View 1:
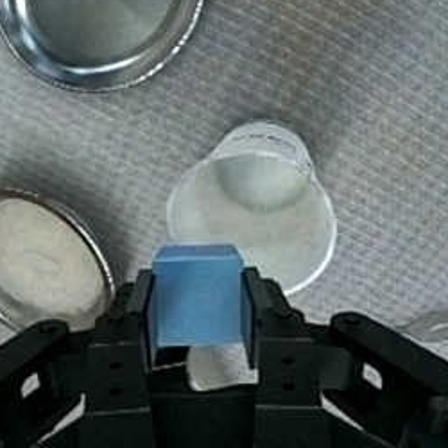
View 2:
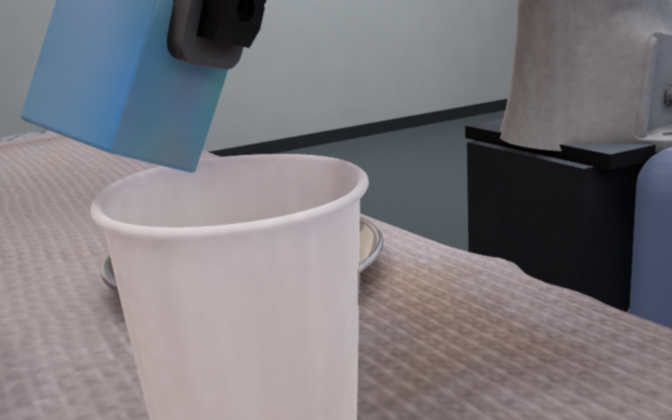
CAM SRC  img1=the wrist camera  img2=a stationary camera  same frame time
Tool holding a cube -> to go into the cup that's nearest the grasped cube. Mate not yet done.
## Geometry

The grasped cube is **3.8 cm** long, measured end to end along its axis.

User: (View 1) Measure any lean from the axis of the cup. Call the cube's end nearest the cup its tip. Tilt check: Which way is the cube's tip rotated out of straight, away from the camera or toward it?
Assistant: The tip is rotated 25° away from the camera.
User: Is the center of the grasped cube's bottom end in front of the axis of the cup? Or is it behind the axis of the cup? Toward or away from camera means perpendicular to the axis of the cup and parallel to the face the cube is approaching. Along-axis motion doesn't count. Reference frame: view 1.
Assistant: behind
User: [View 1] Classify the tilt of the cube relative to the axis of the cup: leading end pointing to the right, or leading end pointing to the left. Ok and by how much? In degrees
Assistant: left, 6°
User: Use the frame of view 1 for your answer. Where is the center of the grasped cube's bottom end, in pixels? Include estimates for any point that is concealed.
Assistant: (198, 280)
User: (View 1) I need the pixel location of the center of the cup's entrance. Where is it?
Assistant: (249, 231)
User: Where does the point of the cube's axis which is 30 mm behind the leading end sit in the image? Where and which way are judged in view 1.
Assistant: (198, 298)
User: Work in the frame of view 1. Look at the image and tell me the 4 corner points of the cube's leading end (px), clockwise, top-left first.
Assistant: (159, 245), (233, 243), (235, 313), (163, 316)
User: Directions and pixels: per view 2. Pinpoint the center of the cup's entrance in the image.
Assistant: (226, 189)
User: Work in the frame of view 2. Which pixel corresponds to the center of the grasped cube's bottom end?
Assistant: (110, 147)
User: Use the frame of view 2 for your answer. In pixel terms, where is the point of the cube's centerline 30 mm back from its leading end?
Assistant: (145, 34)
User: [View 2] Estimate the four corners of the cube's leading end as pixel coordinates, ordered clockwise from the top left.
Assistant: (16, 118), (111, 143), (196, 174), (109, 153)
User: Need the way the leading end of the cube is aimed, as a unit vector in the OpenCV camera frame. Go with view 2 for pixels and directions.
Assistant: [-0.32, 0.95, 0.05]
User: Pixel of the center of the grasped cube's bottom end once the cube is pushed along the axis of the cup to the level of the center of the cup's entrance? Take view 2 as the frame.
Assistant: (118, 200)
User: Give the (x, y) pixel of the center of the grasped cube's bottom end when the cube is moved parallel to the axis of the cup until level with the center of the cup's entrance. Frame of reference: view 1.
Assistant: (203, 263)
